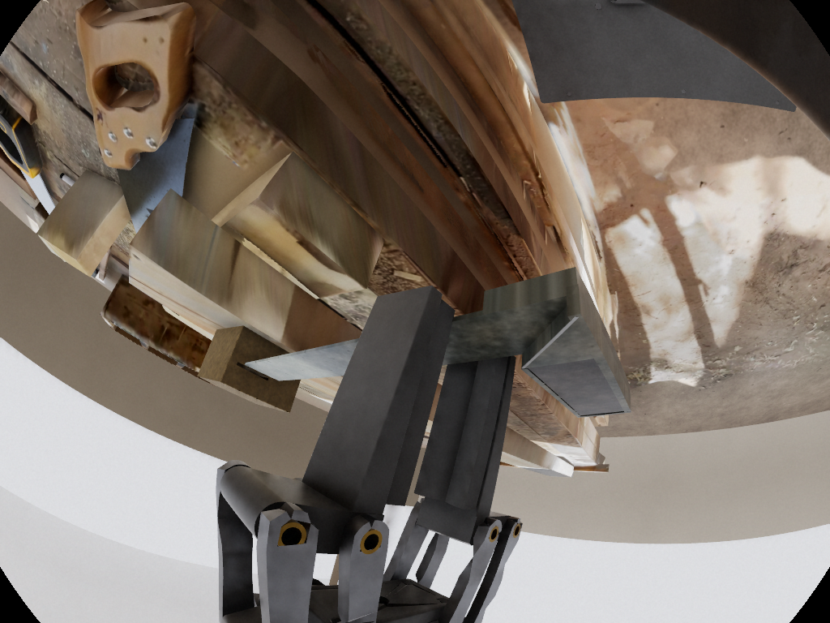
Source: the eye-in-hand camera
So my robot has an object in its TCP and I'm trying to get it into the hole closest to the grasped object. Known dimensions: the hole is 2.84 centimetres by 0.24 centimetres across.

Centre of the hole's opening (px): x=253, y=371
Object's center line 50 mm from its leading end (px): x=296, y=367

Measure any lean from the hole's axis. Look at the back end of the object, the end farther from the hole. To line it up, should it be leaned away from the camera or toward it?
Away

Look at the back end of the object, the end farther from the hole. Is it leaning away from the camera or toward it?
Toward it
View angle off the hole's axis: 27 deg
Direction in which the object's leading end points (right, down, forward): [-0.75, 0.20, 0.64]
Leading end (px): x=262, y=372

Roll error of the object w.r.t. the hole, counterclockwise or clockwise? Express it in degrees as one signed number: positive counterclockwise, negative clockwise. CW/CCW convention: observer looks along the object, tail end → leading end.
0

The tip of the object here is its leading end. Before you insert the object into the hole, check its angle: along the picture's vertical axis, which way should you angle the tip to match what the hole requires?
Up
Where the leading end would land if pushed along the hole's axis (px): x=250, y=370
